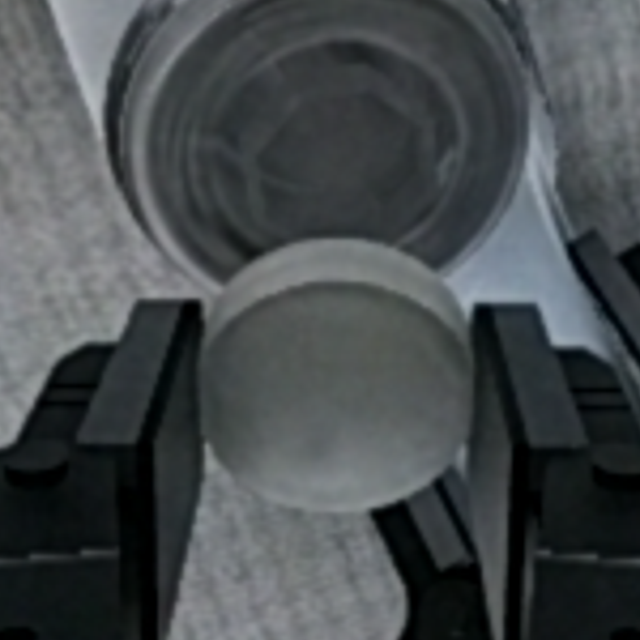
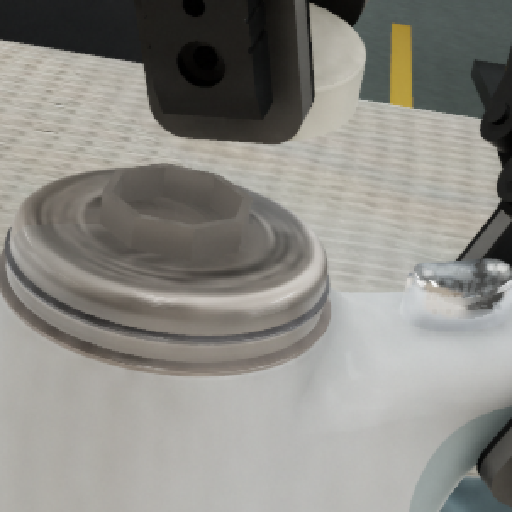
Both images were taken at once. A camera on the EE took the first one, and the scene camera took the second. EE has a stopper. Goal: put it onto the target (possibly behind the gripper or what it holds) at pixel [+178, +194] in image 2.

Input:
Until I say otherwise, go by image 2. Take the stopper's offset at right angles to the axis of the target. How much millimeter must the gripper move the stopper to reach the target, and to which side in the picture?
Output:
9.8 mm to the left
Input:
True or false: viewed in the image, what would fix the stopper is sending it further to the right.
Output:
False
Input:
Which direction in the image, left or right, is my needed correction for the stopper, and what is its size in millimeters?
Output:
Left, 9.8 mm
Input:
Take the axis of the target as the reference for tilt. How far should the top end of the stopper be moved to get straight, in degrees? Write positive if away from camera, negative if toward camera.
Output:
+10°
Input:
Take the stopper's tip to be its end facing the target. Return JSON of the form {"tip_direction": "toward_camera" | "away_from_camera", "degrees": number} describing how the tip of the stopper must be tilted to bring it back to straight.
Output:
{"tip_direction": "toward_camera", "degrees": 10}
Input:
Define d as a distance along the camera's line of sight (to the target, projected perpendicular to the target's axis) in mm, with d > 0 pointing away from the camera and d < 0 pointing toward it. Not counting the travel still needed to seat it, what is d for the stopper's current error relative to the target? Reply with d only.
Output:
-6.9
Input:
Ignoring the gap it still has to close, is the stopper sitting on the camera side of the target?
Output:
Yes
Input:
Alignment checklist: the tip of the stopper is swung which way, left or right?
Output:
right
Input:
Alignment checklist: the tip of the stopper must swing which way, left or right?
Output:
left
